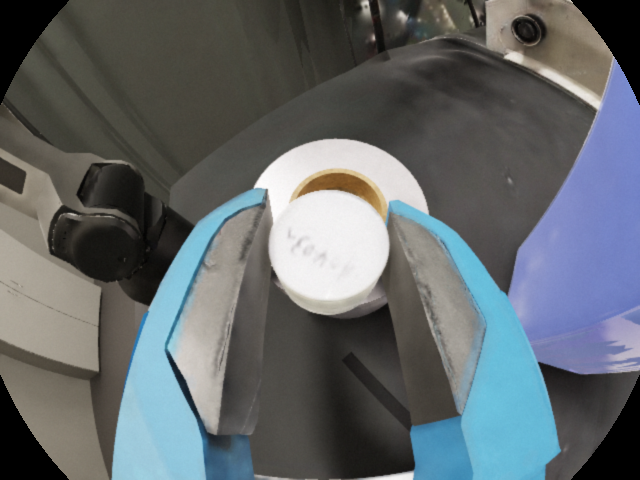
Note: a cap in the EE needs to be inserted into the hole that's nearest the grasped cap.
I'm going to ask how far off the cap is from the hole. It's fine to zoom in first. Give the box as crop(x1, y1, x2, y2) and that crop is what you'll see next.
crop(140, 130, 490, 480)
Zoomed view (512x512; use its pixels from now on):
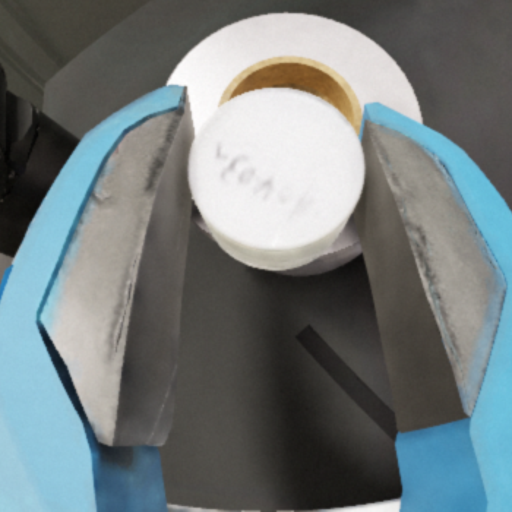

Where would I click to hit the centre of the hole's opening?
[289, 116]

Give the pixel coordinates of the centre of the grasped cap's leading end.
[275, 195]

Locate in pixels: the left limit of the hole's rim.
[224, 115]

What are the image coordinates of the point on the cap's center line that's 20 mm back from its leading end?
[276, 166]

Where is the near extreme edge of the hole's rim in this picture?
[288, 180]

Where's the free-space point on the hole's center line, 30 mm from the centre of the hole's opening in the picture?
[292, 62]

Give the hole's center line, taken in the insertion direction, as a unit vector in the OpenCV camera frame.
[0.05, 0.32, 0.95]

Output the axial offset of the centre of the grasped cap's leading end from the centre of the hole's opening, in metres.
0.0062 m

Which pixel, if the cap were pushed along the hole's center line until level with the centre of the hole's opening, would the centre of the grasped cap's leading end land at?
[276, 200]

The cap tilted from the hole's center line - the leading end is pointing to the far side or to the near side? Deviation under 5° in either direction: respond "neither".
Near side

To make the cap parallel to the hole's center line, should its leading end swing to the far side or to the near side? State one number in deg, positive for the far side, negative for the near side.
6

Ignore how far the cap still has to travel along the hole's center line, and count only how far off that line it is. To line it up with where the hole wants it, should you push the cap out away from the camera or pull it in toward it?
Push out

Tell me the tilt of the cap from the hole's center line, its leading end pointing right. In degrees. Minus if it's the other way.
-1

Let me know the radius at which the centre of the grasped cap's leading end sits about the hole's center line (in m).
0.0272 m
